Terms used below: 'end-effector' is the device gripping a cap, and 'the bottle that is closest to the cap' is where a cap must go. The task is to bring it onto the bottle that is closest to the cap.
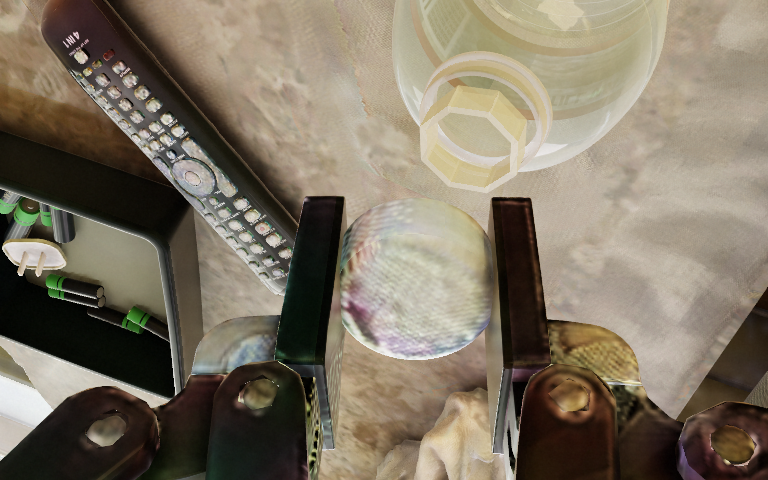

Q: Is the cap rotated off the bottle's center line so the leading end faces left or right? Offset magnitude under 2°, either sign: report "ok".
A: Left
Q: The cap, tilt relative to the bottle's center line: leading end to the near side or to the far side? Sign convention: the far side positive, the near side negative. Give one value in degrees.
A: 14
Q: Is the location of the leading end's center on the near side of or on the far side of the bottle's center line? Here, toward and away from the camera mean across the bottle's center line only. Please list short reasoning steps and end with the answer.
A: Leading end at (415, 264), bottle at (467, 151)
Gap along the axis ≈ 35.3 mm
Pushed straight on, it lands at (470, 144)
Its miss has a component of 6.8 px to the near side
Scale that way ≈ 3.93 px/mm
Offset = 6.8 / 3.93 = 1.7 mm
Answer: Near side
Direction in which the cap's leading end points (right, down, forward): [0.04, -0.57, 0.82]
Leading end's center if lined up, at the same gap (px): (413, 270)
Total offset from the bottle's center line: 1.7 mm
